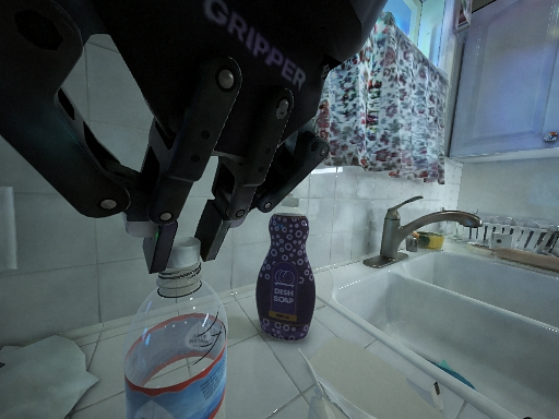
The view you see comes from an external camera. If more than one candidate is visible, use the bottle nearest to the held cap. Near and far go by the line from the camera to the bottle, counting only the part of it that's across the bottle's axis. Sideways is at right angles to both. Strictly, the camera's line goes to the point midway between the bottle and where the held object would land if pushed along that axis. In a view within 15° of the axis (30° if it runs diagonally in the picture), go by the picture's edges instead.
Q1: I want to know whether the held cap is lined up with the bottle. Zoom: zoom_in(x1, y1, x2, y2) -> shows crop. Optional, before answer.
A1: zoom_in(120, 210, 230, 320)
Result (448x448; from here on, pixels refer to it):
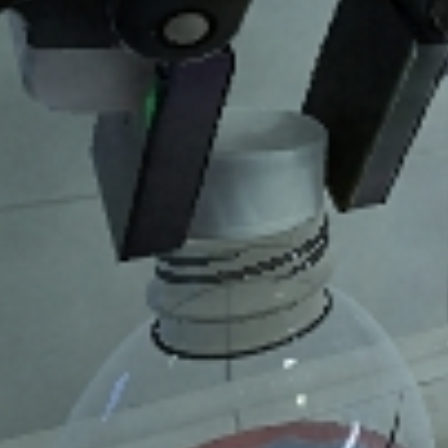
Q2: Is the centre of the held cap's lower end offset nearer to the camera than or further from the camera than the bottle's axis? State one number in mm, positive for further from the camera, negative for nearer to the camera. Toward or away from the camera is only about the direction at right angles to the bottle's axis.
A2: -3.5
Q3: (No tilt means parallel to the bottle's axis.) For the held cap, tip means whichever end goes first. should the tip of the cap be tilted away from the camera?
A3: no
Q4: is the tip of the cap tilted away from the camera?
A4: yes
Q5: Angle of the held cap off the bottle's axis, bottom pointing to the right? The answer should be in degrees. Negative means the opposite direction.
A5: -4
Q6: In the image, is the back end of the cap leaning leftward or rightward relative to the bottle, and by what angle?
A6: Rightward, 4°
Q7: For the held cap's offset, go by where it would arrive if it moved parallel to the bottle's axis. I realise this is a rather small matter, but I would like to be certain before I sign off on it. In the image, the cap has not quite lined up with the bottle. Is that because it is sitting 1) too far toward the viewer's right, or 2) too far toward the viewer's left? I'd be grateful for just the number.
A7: 2
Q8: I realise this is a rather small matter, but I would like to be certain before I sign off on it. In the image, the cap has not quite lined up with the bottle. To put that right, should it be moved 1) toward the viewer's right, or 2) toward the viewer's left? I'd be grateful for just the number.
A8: 1
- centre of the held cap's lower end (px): (235, 205)
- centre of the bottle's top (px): (245, 214)
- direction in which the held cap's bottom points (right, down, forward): [-0.13, 0.98, 0.11]
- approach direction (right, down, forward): [-0.05, 0.99, 0.10]
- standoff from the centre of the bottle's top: 3.0 mm
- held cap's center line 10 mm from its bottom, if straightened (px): (234, 143)
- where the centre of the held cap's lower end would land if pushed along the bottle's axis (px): (235, 223)
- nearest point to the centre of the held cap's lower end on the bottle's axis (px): (244, 196)
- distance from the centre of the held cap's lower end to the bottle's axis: 3.7 mm
